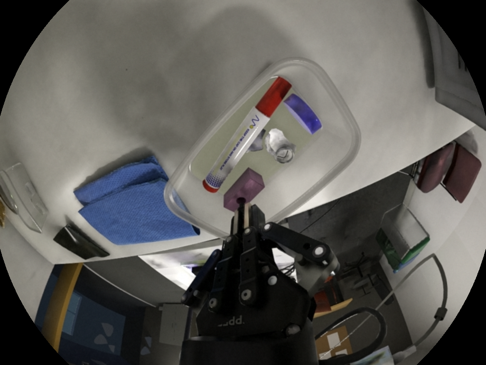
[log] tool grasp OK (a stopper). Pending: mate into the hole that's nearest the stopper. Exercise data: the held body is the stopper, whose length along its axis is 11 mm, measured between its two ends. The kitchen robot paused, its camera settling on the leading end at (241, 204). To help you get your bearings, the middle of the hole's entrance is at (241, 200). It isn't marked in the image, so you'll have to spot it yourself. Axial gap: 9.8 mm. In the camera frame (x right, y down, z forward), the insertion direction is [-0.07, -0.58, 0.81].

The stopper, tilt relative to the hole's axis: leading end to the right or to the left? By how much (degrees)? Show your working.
Leading end at (241, 204)
10 mm back along its center line: (242, 210)
If it were straight, that would be at (242, 211)
The difference has a component of 0.2 px to the right
At about 0.99 px/mm, that's 0.2 / 0.99 = 0.2 mm
Its rear end leans asin(0.2 / 10) = 1° that way, so its leading end points to the left
So: 1° left

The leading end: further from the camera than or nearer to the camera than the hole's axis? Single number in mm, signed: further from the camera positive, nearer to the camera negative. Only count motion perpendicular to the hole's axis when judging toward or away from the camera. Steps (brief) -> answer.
Leading end at (241, 204), hole at (241, 200)
Gap along the axis ≈ 9.8 mm
Pushed straight in, it lands at (241, 198)
Its miss has a component of 2.4 px nearer to the camera
Scale that way ≈ 0.68 px/mm
Offset = 2.4 / 0.68 = 3.5 mm
So: -3.5
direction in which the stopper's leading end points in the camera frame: [-0.09, -0.54, 0.84]
